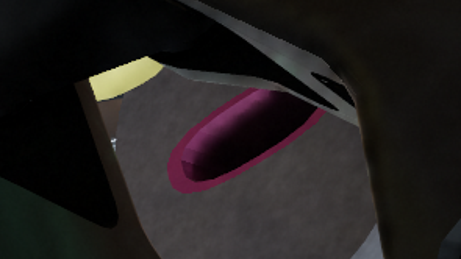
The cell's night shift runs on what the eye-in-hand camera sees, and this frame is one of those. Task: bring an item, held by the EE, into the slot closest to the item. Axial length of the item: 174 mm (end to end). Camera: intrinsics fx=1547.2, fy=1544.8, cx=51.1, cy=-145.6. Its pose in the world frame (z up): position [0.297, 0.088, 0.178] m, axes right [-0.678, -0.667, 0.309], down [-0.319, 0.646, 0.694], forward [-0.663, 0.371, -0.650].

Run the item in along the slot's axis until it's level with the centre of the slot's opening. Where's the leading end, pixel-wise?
(234, 113)
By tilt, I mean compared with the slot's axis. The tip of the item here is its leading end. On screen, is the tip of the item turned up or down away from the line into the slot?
down
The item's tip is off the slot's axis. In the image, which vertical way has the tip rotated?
Down
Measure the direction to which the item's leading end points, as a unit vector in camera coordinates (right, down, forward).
[0.55, 0.46, 0.70]
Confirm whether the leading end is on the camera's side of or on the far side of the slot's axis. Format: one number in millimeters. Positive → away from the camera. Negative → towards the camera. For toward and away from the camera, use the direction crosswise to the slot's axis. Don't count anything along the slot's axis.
3.4
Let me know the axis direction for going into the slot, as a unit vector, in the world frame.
[-1.00, 0.00, 0.00]
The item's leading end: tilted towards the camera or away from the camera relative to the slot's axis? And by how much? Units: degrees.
away, 6°
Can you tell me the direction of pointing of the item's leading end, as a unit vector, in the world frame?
[-0.98, 0.19, 0.03]
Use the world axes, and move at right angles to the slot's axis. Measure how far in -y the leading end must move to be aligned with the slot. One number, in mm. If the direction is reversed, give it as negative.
1.3
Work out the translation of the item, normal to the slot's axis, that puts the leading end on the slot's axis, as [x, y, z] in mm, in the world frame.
[0.0, -1.3, 3.3]
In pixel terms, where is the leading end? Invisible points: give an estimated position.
(135, 79)
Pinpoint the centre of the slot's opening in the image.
(249, 127)
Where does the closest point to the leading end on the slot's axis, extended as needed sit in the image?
(150, 93)
